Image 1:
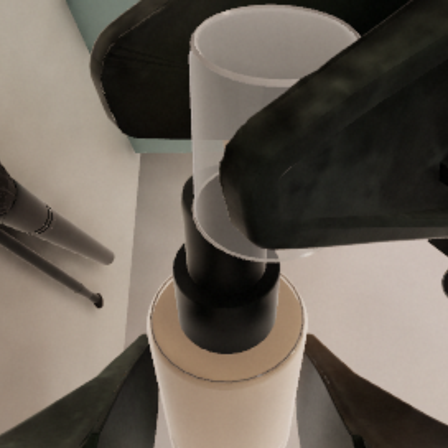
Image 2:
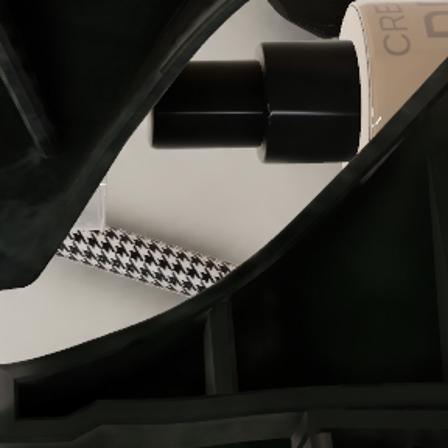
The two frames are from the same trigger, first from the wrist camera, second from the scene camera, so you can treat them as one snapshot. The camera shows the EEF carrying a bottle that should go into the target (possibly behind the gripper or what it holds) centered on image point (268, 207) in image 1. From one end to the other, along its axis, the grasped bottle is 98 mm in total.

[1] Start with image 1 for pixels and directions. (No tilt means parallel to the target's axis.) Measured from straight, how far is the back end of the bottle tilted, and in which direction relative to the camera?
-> 2°, away from the camera

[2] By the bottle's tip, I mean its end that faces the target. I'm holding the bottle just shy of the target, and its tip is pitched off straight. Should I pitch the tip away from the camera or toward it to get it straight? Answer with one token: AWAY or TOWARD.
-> AWAY

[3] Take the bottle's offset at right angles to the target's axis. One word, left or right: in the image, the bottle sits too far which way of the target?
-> left

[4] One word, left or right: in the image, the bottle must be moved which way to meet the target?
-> right

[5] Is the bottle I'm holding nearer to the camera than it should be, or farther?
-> It's farther than it should be.

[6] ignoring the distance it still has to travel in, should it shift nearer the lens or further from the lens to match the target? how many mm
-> nearer the lens, 14 mm

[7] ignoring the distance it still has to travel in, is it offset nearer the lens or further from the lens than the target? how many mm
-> further from the lens, 14 mm
